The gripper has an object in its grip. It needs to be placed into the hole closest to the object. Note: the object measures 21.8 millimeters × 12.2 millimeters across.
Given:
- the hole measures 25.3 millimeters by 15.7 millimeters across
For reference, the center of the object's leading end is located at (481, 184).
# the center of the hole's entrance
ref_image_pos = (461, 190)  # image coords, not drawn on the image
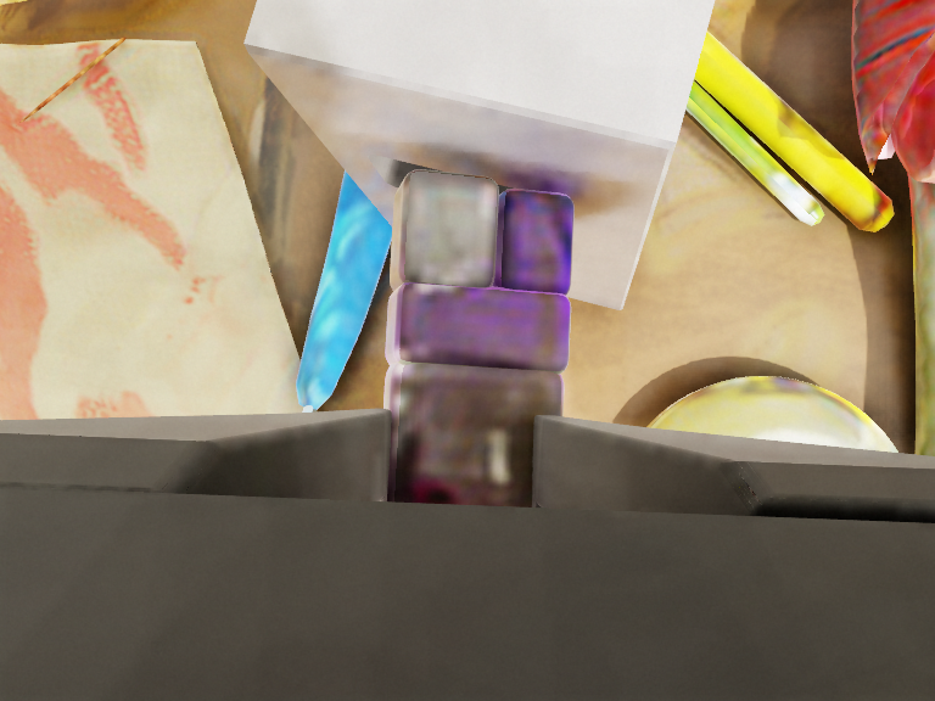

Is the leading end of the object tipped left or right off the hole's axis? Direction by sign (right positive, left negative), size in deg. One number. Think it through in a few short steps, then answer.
Leading end at (481, 184)
30 mm back along its center line: (469, 420)
If it were straight, that would be at (416, 411)
The difference has a component of 52.9 px right
At about 7.99 px/mm, that's 52.9 / 7.99 = 6.6 mm
Its tail end leans asin(6.6 / 30) = 13° that way, so its leading end points left
Answer: -13

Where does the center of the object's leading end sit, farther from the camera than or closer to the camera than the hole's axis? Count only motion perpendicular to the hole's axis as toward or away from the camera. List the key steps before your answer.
Leading end at (481, 184), hole at (461, 190)
Gap along the axis ≈ 1.5 mm
Pushed straight in, it lands at (485, 173)
Its miss has a component of 23.4 px closer to the camera
Scale that way ≈ 1.88 px/mm
Offset = 23.4 / 1.88 = 12.4 mm
Answer: Closer

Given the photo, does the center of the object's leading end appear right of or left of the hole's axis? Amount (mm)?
Right, 2.4 mm

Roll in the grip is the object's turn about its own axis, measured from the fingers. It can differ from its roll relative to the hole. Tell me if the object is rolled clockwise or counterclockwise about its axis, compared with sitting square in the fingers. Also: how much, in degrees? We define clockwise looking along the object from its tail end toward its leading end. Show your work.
Across its leading end, its midline runs from (400, 176) to (560, 192)
Square in the fingers, that would run from (399, 180) to (564, 189)
So it's rolled about 11° clockwise
Answer: Clockwise, 11 degrees

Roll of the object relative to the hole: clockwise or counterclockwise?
Clockwise
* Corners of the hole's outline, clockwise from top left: (363, 152), (546, 196), (549, 225), (387, 185)
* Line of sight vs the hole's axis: 76 degrees
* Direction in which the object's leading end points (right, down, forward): [0.05, -1.00, 0.06]
